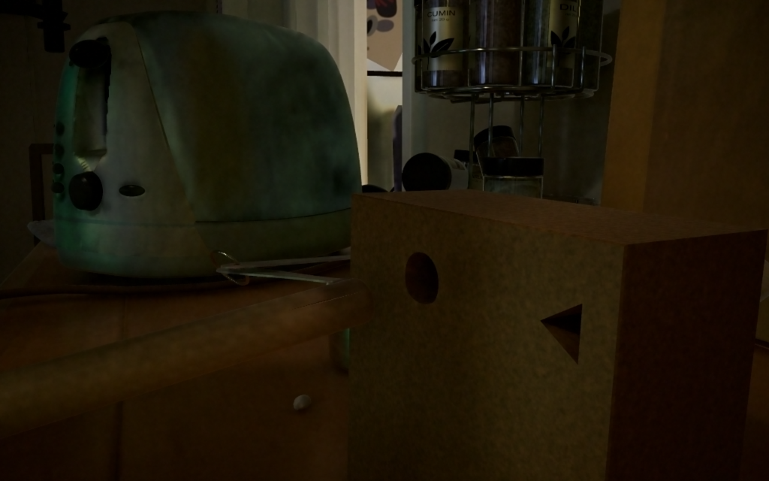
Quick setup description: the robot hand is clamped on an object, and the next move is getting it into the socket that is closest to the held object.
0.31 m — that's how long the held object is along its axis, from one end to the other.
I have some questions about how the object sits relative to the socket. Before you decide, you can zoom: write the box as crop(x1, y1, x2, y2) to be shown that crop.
crop(210, 210, 480, 480)
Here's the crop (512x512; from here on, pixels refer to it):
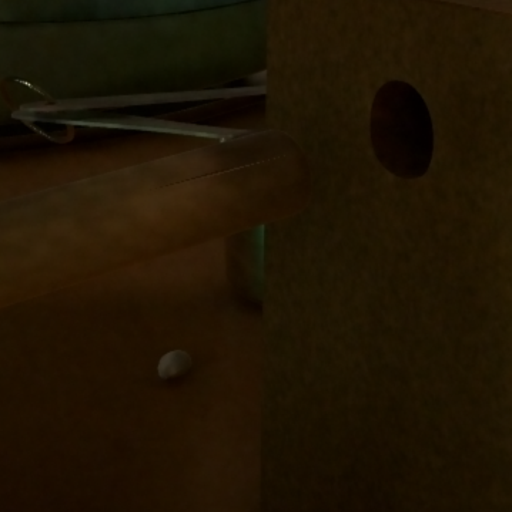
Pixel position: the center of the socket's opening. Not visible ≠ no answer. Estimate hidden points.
[400, 132]
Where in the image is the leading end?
[298, 169]
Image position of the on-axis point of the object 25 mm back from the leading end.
[102, 224]
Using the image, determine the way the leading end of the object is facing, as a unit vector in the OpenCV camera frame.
[0.84, -0.20, 0.50]
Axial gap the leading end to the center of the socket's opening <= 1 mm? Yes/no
no
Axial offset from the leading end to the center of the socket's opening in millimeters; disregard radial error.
15.0 mm
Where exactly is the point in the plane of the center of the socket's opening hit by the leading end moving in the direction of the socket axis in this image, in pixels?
[401, 155]
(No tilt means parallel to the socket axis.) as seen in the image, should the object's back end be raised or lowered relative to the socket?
it should be raised.
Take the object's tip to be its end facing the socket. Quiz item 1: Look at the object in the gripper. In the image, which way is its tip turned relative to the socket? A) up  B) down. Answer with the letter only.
A
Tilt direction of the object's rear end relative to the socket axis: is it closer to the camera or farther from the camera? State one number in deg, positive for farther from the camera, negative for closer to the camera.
+2
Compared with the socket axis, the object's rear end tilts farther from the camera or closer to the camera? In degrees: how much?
farther, 2 degrees
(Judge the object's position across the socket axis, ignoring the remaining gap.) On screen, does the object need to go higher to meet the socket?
Yes
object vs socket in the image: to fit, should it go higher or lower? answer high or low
high
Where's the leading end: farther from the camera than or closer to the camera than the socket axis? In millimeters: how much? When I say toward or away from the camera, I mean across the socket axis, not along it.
farther, 0.5 mm
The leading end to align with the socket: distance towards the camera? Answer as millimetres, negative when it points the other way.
+0.5
